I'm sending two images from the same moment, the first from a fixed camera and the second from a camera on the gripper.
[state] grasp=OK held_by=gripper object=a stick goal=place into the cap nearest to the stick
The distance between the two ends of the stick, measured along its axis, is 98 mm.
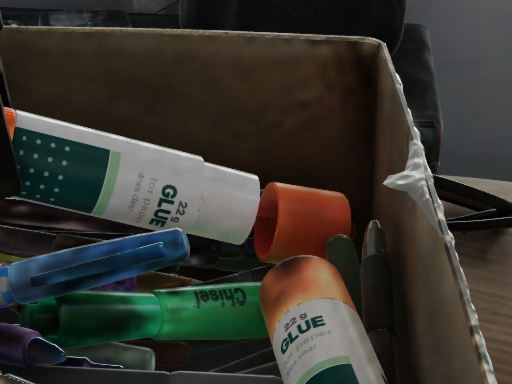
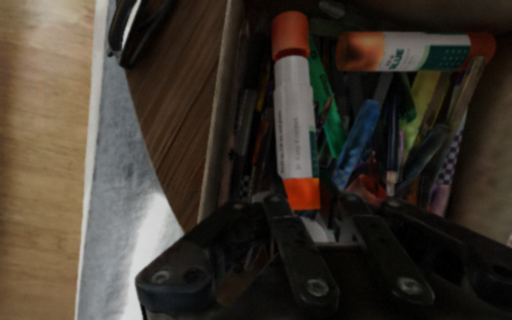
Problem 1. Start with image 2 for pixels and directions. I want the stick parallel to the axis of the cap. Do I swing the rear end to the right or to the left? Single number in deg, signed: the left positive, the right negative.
1
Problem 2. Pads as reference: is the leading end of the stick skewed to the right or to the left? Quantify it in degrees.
left, 2°
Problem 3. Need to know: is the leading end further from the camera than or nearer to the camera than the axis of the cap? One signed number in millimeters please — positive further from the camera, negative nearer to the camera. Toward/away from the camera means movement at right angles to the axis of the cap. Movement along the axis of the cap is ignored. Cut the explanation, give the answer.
-3.1
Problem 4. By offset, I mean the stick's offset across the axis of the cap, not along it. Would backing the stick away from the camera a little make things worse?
No
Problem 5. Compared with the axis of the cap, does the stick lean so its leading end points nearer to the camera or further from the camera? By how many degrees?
further, 6°
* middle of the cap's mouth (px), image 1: (266, 221)
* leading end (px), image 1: (246, 209)
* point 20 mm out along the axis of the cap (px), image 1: (207, 213)
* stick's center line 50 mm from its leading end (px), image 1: (98, 174)
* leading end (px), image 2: (291, 65)
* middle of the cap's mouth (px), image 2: (290, 56)
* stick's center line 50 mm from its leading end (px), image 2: (295, 135)
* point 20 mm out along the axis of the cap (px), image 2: (292, 84)
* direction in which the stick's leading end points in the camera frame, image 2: [-0.04, -0.99, 0.14]
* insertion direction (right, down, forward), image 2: [-0.04, -1.00, 0.04]
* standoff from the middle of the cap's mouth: 7.5 mm
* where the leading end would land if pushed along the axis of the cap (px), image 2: (290, 54)
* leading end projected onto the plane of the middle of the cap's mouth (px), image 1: (268, 212)
